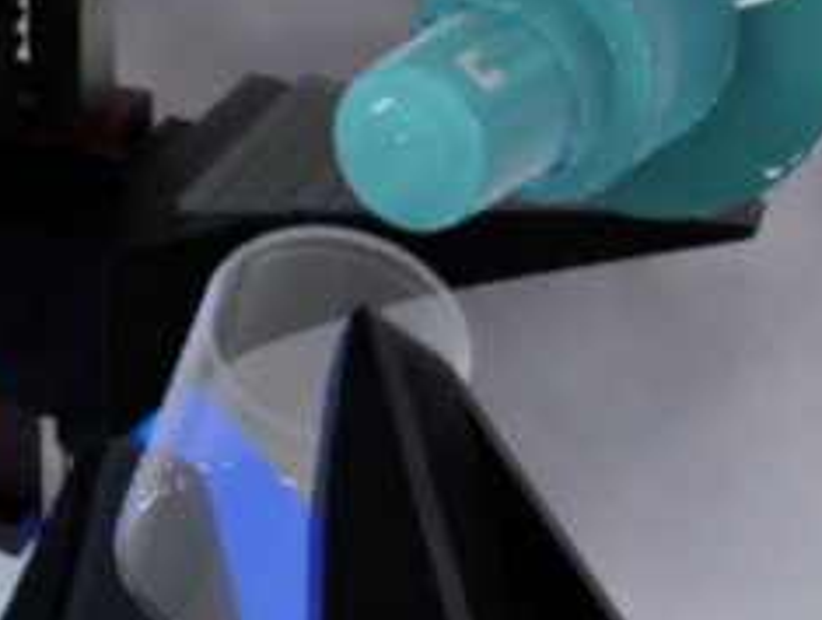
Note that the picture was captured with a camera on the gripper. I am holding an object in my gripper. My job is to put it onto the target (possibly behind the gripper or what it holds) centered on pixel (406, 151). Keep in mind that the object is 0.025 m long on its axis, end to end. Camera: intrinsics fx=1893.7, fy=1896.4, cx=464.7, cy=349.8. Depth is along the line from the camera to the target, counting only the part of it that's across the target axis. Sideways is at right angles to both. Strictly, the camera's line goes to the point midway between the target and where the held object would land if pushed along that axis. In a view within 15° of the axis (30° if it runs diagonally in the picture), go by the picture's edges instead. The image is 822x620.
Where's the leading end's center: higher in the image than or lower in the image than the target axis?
Lower
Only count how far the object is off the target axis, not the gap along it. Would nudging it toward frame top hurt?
No
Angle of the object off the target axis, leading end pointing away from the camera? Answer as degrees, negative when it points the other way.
7
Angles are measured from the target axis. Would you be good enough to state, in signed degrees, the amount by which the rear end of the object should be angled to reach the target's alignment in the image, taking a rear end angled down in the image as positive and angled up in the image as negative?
-21°
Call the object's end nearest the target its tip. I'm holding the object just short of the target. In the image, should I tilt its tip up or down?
Down
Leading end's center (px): (336, 339)
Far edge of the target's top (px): (350, 193)
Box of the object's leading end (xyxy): [204, 225, 471, 442]
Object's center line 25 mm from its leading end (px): (256, 575)
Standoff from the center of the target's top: 18.6 mm
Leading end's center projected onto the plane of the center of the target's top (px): (453, 248)
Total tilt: 22°
